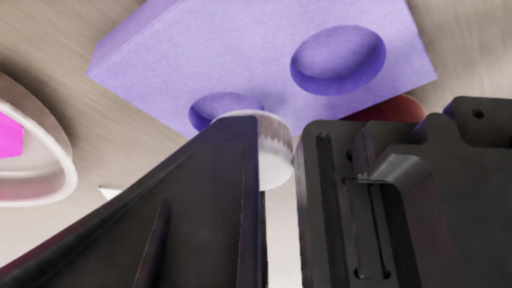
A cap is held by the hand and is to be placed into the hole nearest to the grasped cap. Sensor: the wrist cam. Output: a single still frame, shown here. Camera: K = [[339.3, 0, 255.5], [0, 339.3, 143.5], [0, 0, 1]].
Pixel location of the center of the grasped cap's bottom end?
[249, 136]

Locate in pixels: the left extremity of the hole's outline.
[188, 117]

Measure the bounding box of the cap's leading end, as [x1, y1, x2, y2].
[206, 108, 292, 158]

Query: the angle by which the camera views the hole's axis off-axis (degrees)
52°

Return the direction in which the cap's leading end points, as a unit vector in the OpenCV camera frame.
[0.01, -0.83, 0.56]

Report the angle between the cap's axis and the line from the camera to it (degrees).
55°

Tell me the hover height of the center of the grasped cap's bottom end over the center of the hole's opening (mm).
13.7 mm

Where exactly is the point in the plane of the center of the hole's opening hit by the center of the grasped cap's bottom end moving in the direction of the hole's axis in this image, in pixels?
[249, 106]

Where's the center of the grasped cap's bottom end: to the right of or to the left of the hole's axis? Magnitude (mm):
Right, 8.3 mm

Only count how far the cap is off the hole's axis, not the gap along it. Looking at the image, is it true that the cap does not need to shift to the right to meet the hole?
Yes

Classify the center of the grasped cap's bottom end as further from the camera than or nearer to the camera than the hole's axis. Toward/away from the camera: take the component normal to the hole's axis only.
Nearer

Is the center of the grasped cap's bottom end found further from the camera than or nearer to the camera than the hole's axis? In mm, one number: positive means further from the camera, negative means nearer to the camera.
-7.7

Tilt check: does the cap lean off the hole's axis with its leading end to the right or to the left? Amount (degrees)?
Right, 1°

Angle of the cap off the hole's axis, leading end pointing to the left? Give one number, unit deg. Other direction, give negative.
-1
